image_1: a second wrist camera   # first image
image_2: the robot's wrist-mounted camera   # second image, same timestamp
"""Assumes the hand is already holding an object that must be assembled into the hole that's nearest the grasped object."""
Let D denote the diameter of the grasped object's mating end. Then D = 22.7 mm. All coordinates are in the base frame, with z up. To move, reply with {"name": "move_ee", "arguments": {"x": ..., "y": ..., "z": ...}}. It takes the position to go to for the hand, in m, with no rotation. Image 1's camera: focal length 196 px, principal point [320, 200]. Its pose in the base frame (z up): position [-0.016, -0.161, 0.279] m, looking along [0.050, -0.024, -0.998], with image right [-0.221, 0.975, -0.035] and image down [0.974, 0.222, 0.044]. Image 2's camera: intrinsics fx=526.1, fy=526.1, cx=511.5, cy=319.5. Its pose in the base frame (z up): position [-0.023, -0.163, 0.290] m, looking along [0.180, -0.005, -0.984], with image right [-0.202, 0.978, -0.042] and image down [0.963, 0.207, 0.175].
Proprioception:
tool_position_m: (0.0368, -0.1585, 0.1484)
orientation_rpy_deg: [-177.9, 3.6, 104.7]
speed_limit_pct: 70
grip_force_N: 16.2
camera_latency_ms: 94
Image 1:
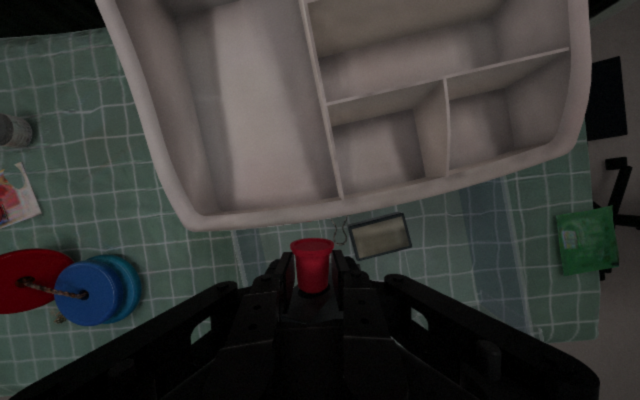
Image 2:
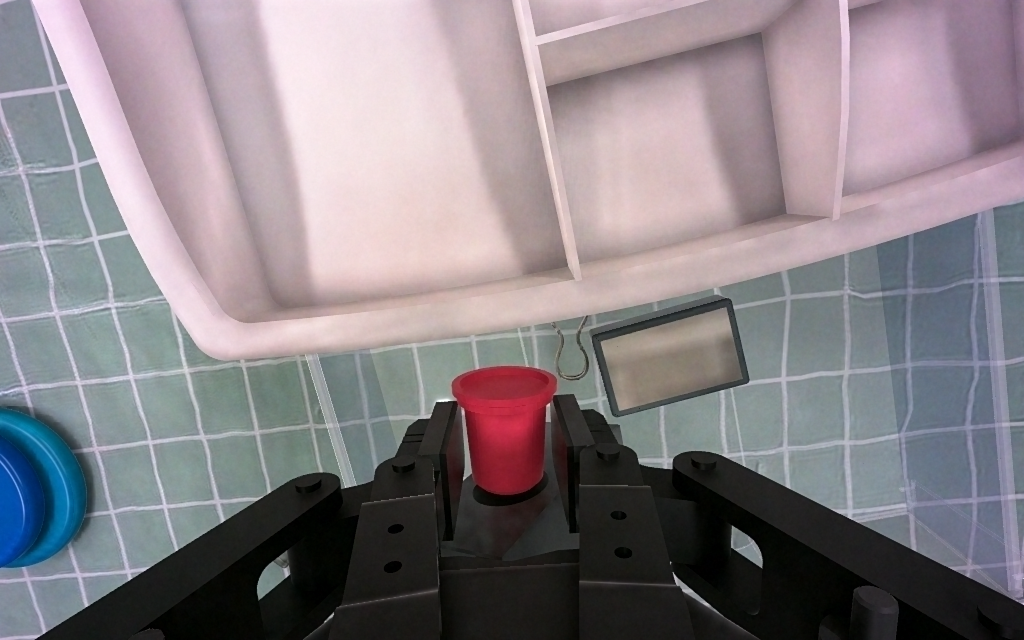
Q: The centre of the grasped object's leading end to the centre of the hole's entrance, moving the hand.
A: {"name": "move_ee", "arguments": {"x": 0.0418, "y": -0.1570, "z": 0.1416}}

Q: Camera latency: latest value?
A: 94 ms
